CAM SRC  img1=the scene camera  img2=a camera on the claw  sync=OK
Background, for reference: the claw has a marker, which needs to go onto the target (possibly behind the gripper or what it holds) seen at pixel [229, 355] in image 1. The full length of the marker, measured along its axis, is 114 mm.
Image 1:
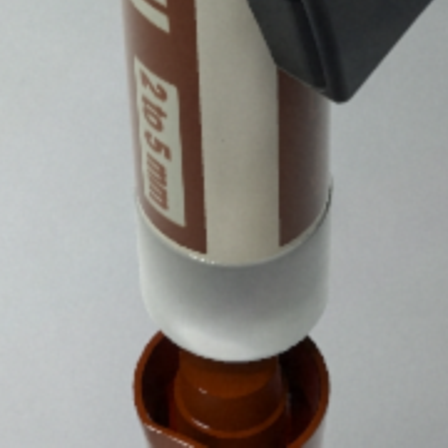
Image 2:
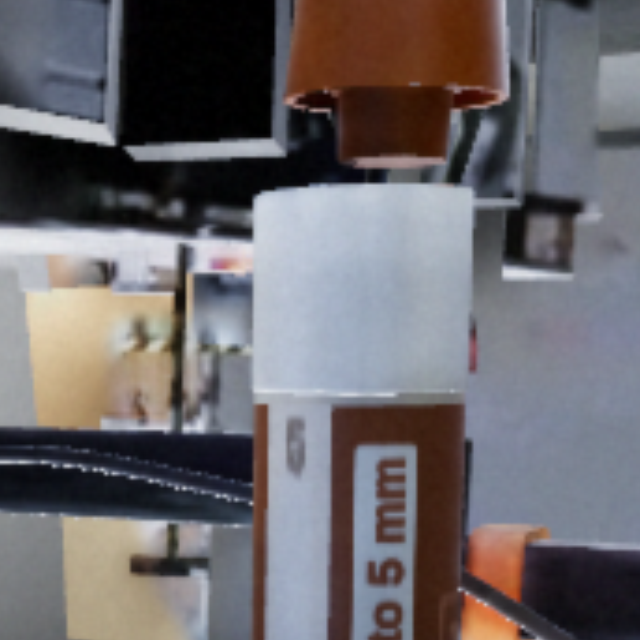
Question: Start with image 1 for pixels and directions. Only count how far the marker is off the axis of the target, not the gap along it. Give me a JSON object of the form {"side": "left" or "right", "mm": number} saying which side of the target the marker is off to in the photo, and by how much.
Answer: {"side": "right", "mm": 1.0}
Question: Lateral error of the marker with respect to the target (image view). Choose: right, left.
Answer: Right
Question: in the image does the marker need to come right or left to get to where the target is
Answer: left
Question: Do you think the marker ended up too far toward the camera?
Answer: No
